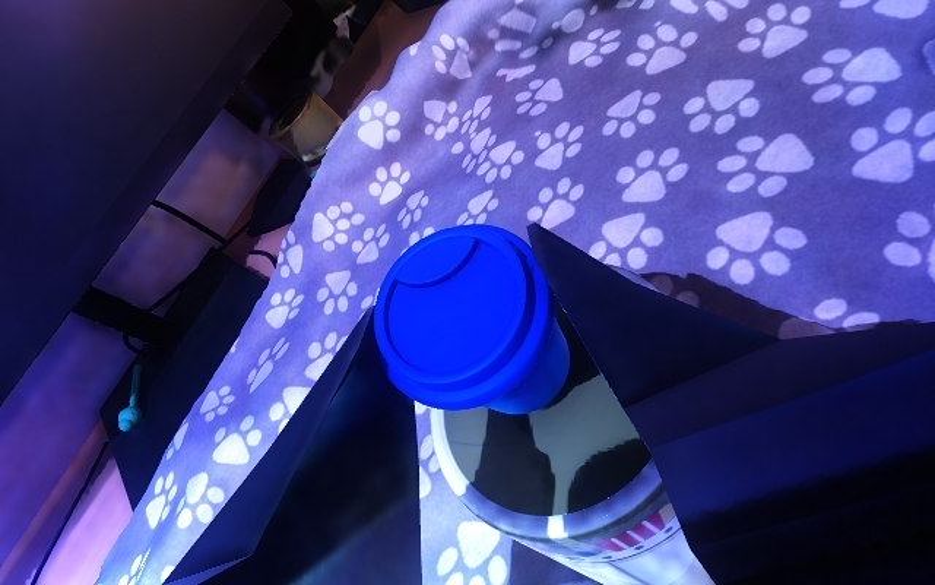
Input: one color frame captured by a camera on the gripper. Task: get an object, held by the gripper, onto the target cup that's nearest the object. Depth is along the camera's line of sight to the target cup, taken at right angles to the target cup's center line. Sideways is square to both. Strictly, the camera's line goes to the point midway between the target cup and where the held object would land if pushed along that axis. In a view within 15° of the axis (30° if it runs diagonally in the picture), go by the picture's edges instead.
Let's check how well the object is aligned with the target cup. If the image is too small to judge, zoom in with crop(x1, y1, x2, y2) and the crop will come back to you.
crop(320, 35, 870, 585)
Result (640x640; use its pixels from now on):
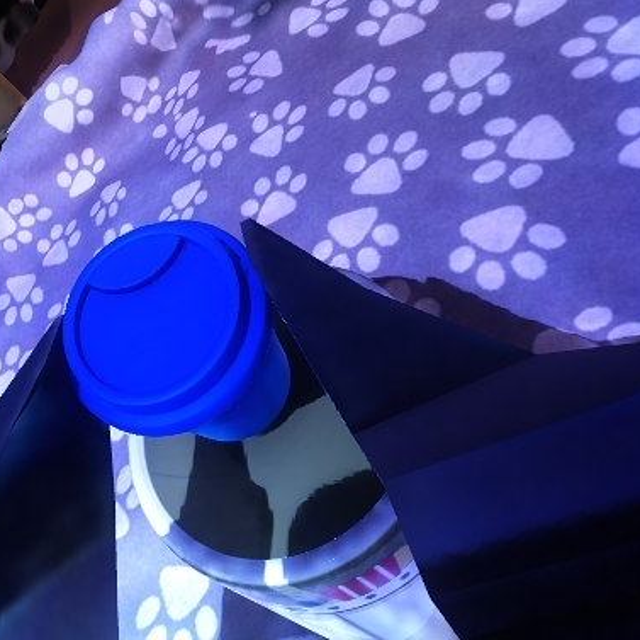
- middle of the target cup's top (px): x=262, y=405
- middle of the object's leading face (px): x=232, y=381
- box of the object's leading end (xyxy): [177, 325, 291, 442]
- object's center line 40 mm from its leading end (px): x=157, y=319
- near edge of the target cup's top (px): x=402, y=514
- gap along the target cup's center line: 8 mm
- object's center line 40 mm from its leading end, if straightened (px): x=123, y=297
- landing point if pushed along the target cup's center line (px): x=248, y=394
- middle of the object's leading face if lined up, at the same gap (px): x=245, y=392

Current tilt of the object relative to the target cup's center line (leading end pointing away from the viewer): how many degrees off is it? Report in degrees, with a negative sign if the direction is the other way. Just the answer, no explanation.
+14

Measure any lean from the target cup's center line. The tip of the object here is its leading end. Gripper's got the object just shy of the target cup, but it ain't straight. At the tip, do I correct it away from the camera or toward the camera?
Toward

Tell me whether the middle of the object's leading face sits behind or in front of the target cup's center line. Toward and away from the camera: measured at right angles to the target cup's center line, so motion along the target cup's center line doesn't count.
behind

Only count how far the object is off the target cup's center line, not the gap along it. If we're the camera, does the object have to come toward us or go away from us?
toward us
